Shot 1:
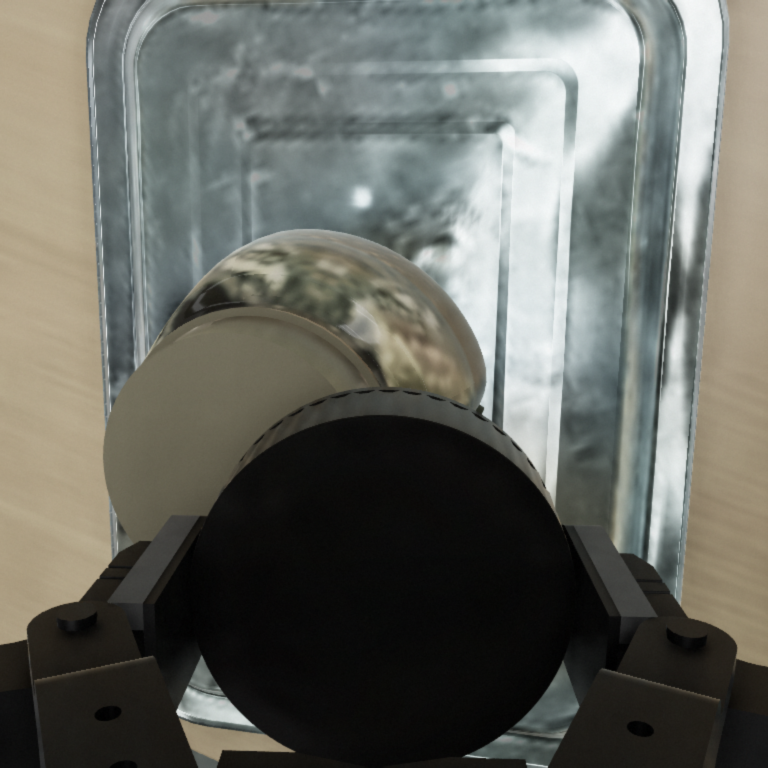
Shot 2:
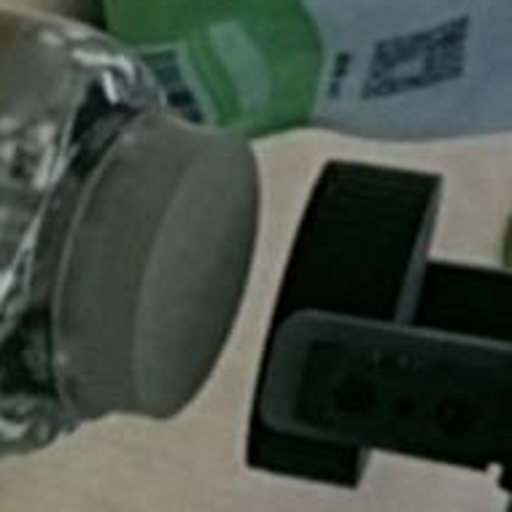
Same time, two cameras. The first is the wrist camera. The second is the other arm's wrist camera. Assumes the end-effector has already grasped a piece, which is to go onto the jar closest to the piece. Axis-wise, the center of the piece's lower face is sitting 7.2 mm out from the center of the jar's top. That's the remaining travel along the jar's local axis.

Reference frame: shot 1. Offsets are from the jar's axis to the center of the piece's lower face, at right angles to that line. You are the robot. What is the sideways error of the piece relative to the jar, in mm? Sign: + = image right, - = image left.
+32.3 mm

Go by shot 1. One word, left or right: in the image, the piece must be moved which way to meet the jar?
left

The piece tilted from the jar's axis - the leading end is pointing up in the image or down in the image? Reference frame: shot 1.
Up

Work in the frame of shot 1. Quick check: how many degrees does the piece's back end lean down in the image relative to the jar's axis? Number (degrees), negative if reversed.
2

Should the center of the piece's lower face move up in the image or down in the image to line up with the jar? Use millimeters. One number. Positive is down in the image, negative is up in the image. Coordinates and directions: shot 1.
-11.6

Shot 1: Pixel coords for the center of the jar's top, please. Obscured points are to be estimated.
(231, 471)

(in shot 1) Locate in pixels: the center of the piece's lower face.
(385, 554)

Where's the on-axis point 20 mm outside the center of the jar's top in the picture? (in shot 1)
(188, 504)

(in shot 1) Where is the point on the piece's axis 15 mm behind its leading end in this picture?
(383, 591)

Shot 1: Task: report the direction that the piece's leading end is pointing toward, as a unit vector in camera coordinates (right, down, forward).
[0.02, -0.22, 0.98]

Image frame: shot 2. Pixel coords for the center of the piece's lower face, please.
(289, 315)

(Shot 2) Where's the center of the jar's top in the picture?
(199, 279)

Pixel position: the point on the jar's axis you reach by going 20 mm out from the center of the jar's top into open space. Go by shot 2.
(312, 300)

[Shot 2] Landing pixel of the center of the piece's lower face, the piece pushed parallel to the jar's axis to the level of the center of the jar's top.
(252, 308)

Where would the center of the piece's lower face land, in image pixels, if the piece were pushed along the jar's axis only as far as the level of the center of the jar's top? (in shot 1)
(392, 540)
